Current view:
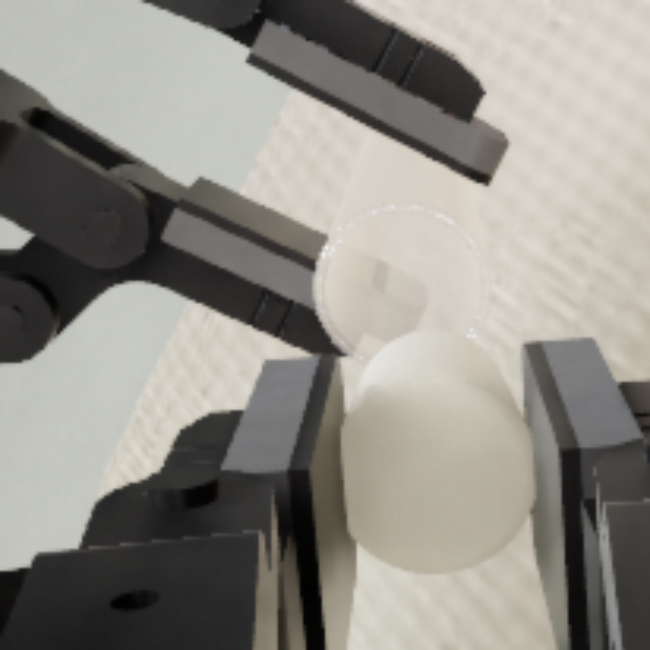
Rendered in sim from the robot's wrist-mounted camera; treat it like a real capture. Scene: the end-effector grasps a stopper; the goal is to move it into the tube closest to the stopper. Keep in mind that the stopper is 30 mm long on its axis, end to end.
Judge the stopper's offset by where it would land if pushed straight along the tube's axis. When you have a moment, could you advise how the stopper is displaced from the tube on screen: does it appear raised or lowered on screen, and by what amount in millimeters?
Lowered, 10.2 mm
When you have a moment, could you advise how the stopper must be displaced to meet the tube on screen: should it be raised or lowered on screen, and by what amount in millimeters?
Raised, 10.2 mm
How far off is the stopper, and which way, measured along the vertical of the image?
10.2 mm toward the bottom
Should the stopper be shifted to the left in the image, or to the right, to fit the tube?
It should be shifted to the left.
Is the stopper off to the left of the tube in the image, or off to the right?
It's off to the right.
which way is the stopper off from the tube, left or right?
right
